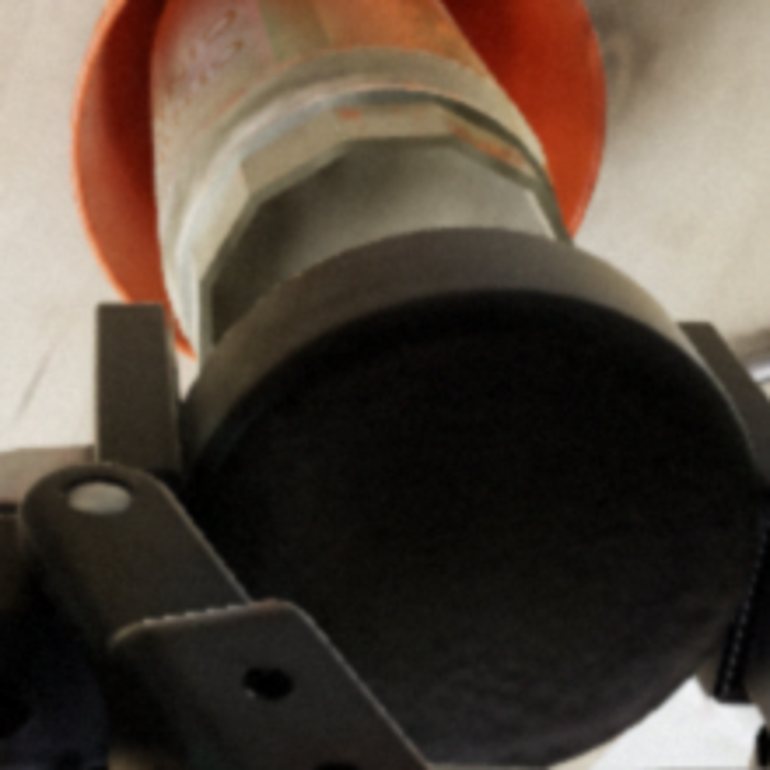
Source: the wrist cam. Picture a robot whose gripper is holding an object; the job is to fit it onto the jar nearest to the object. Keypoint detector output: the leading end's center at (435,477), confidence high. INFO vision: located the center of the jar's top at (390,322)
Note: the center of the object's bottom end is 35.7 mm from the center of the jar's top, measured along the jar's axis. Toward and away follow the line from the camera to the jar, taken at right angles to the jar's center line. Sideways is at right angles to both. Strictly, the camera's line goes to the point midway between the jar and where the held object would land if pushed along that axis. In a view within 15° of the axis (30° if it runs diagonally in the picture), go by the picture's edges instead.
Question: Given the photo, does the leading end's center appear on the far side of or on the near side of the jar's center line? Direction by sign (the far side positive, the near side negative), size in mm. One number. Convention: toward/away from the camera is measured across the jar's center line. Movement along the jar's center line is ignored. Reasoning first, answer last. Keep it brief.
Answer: Leading end at (435,477), jar at (390,322)
Gap along the axis ≈ 35.7 mm
Pushed straight on, it lands at (373,315)
Its miss has a component of 12.7 px to the near side
Scale that way ≈ 8.3 px/mm
Offset = 12.7 / 8.3 = 1.5 mm
Final answer: -1.5
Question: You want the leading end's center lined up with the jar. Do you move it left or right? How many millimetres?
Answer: Right, 1.5 mm
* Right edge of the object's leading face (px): (701,377)
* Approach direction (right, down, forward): [-0.04, -0.50, 0.87]
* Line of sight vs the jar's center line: 26°
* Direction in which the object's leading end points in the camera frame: [-0.03, -0.50, 0.86]
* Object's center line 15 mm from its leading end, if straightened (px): (470,568)
